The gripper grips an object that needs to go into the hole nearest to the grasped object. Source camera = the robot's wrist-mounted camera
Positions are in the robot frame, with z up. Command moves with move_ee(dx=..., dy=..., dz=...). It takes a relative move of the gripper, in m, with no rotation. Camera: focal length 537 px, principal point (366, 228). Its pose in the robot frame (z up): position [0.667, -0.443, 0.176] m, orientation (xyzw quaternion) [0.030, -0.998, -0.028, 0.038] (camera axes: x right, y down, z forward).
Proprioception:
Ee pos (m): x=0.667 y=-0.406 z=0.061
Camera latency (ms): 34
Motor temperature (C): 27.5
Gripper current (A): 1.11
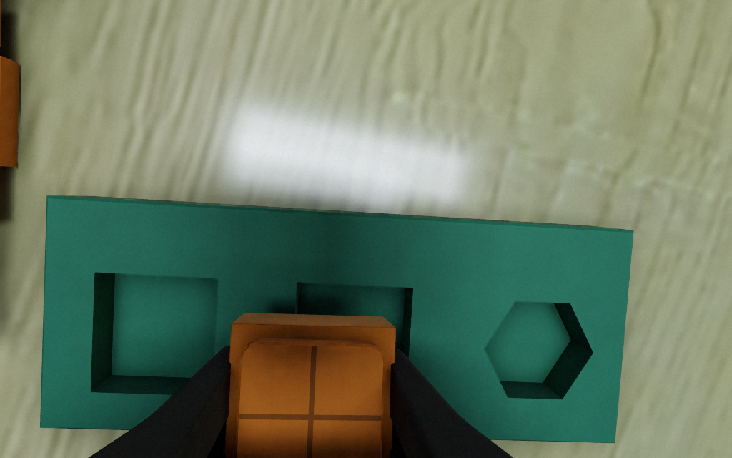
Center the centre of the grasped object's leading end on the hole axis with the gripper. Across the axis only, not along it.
move_ee(dx=-0.010, dy=-0.002, dz=0.000)
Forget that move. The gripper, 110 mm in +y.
move_ee(dx=0.000, dy=0.110, dz=0.000)
